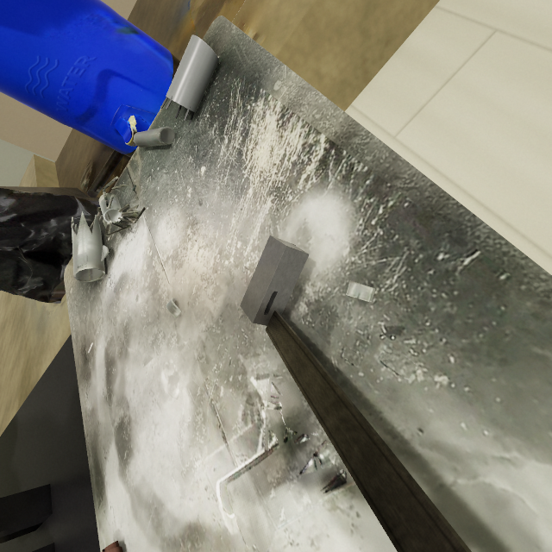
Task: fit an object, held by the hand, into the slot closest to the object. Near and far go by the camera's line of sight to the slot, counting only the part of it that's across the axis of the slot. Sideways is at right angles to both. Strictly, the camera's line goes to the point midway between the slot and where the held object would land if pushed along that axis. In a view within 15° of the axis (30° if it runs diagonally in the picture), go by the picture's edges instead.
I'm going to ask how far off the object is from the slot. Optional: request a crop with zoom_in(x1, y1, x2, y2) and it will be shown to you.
zoom_in(210, 260, 320, 370)
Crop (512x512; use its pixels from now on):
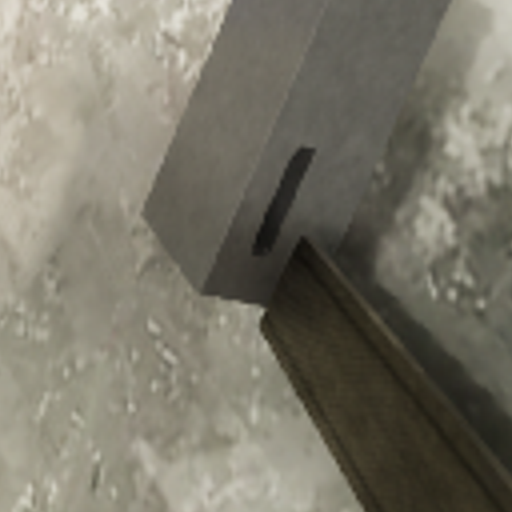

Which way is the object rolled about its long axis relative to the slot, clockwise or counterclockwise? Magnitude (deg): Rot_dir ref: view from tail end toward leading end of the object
0°

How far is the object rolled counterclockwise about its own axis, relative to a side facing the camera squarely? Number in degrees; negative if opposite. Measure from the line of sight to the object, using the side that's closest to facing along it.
+35

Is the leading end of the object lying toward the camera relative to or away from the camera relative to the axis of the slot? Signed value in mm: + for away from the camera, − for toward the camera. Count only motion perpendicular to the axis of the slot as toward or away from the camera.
+10.4

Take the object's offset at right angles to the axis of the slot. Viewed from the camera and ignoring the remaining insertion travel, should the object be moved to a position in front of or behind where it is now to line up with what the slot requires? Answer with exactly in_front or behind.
in_front

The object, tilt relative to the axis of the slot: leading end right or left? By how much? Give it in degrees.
right, 3°

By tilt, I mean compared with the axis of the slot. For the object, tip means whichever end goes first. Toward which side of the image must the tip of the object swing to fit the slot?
Left

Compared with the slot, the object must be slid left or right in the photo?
Right
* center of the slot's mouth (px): (281, 201)
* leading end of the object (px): (284, 282)
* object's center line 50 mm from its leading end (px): (419, 480)
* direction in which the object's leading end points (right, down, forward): [-0.36, -0.39, 0.85]
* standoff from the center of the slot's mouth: 2.4 mm
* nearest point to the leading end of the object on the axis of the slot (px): (288, 208)
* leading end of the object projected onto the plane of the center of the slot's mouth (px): (278, 275)
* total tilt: 3°
